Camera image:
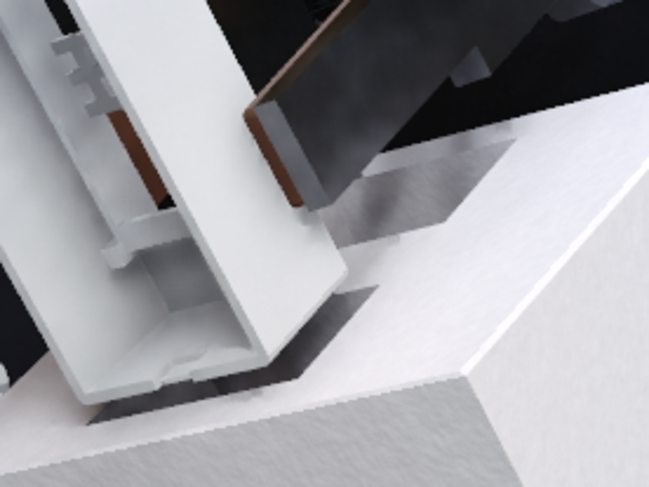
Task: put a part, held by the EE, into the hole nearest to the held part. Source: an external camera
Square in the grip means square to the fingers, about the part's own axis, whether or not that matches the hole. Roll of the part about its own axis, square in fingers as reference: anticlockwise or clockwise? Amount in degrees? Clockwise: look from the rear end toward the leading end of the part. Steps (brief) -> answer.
Across its leading end, its midline runs from (175, 386) to (263, 300)
Square in the fingers, that would run from (185, 383) to (253, 303)
So it's rolled about 9° clockwise
Answer: clockwise, 9 degrees
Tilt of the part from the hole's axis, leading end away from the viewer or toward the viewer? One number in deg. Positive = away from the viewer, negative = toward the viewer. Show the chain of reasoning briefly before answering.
If it were straight, the part would be seen about 73° from end-on
It's seen about 74° from end-on
Its rear end leans 74 - 73 = 1° away from the viewer, so its leading end points toward the viewer
Answer: -1
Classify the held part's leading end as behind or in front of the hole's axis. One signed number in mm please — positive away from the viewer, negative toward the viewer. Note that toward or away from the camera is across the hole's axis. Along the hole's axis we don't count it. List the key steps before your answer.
Leading end at (220, 342), hole at (235, 354)
Gap along the axis ≈ 3.9 mm
Pushed straight in, it lands at (233, 367)
Its miss has a component of 9.7 px toward the viewer
Scale that way ≈ 2.19 px/mm
Offset = 9.7 / 2.19 = 4.4 mm
Answer: -4.4
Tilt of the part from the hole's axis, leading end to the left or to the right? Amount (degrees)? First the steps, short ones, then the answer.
Leading end at (220, 342)
50 mm back along its center line: (45, 22)
If it were straight, that would be at (47, 22)
The difference has a component of 2.1 px to the left
At about 7.6 px/mm, that's 2.1 / 7.6 = 0.3 mm
Its rear end leans asin(0.3 / 50) = 0° that way
Answer: 0 degrees
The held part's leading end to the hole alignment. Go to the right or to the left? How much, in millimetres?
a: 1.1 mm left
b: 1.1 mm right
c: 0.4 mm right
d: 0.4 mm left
b
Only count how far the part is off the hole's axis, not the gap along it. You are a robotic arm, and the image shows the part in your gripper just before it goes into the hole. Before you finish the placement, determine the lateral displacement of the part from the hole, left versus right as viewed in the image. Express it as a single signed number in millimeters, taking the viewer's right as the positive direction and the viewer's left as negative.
-1.1 mm
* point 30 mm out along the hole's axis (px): (134, 166)
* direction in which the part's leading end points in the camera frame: [0.45, 0.83, 0.31]
